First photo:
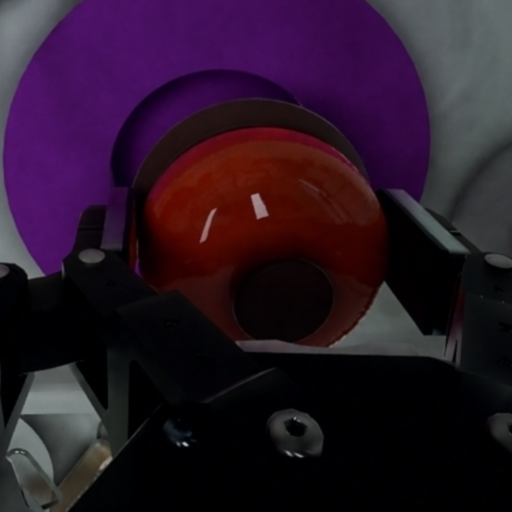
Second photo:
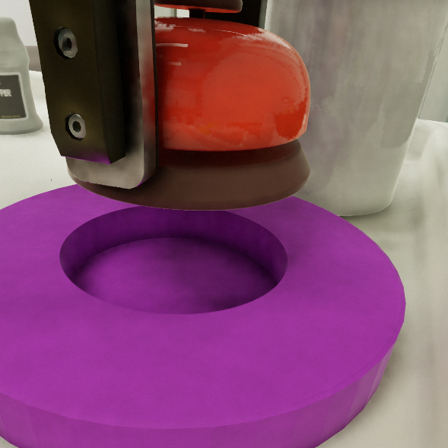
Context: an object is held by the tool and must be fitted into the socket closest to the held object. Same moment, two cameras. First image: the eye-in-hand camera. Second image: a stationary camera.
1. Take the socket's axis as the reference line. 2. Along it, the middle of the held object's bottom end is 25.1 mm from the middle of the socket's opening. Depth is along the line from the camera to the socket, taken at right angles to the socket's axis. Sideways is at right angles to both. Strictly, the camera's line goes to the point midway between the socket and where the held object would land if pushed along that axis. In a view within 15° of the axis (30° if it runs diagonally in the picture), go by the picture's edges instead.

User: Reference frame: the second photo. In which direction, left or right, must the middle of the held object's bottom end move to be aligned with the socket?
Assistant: left
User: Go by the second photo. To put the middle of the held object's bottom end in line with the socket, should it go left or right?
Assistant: left
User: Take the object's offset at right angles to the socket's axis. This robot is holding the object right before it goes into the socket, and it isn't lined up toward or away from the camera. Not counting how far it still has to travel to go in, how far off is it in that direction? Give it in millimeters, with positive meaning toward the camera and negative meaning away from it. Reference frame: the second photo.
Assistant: -4.8 mm
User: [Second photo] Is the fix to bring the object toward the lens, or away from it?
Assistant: Toward the lens, 4.8 mm.
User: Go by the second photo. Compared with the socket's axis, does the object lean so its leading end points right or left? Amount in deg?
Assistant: 0.5 deg right
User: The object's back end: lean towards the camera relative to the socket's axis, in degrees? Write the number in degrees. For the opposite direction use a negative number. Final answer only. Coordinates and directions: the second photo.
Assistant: -0.8
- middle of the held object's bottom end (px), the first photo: (246,214)
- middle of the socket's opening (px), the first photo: (215,176)
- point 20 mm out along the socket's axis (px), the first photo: (224,202)
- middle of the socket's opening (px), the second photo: (175,247)
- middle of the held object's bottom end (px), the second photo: (189,168)
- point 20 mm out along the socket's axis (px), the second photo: (176,189)
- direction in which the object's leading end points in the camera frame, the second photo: [-0.04, 0.84, 0.54]
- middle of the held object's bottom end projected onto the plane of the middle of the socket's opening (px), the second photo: (186,241)
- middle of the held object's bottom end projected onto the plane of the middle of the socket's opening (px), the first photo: (233,180)
